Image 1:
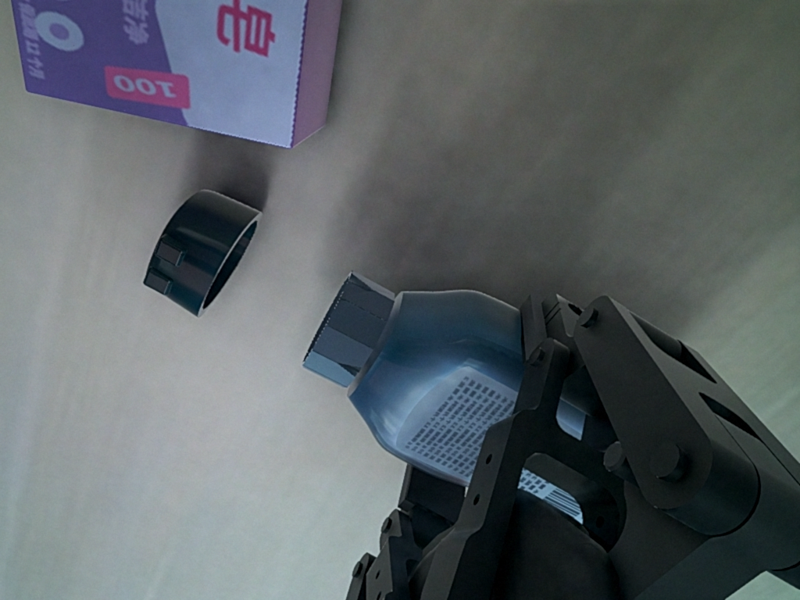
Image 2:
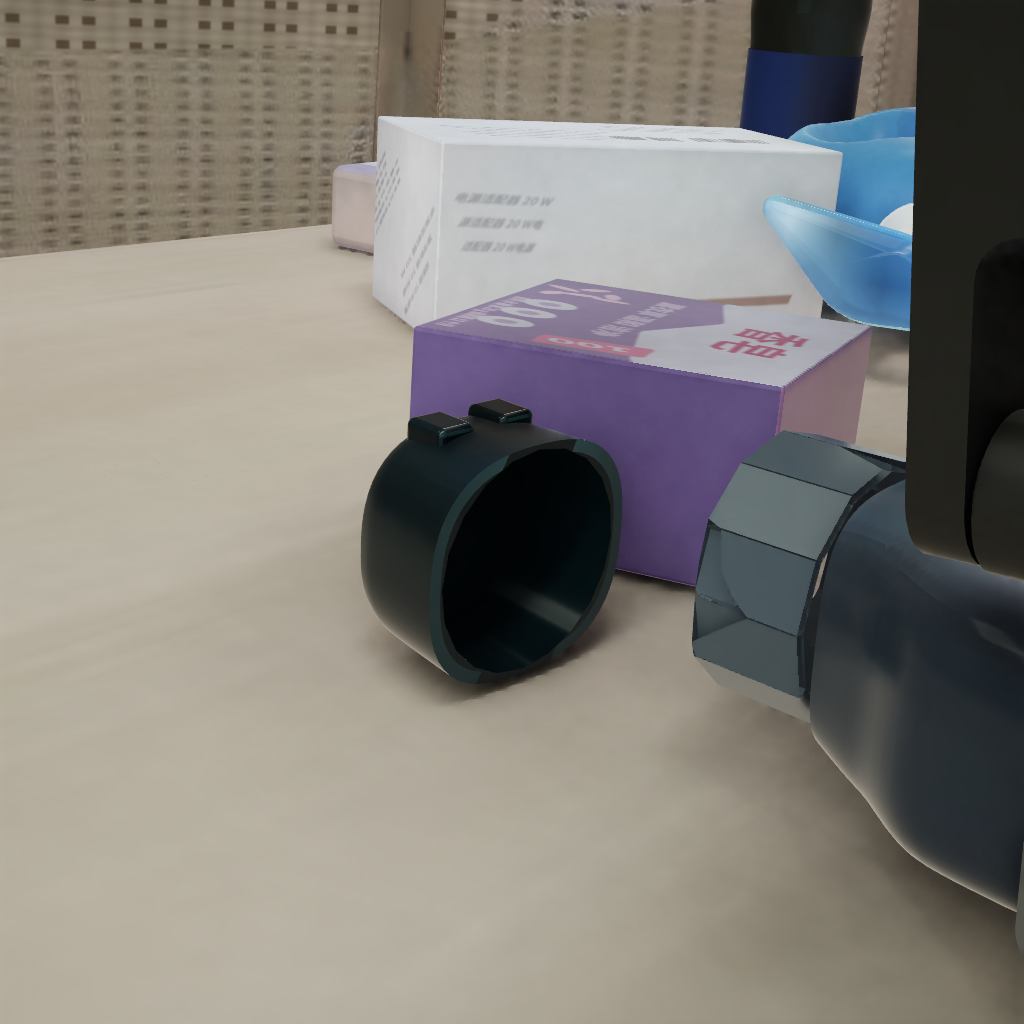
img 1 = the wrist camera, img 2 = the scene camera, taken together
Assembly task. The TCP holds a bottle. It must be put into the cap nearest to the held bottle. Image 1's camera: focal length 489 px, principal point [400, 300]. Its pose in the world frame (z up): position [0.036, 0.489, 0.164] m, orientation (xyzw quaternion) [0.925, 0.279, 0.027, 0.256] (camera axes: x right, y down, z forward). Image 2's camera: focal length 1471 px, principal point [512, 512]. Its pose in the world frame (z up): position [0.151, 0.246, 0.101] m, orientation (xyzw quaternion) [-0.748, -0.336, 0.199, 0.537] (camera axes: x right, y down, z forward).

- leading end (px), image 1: [325, 317]
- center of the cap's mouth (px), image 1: [230, 264]
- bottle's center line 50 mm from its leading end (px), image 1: [455, 387]
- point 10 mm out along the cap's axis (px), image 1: [257, 279]
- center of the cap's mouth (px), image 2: [531, 561]
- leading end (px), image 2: [767, 558]
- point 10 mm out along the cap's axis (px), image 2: [580, 584]
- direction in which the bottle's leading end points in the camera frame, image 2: [-0.73, -0.26, 0.63]
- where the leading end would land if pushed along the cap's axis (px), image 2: [572, 481]
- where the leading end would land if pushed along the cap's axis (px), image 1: [226, 262]
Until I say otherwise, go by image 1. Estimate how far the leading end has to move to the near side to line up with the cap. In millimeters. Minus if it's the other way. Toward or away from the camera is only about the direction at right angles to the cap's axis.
-13
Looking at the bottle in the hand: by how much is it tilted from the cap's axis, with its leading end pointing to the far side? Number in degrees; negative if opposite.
3
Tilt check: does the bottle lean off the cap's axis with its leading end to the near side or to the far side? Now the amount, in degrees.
far side, 3°
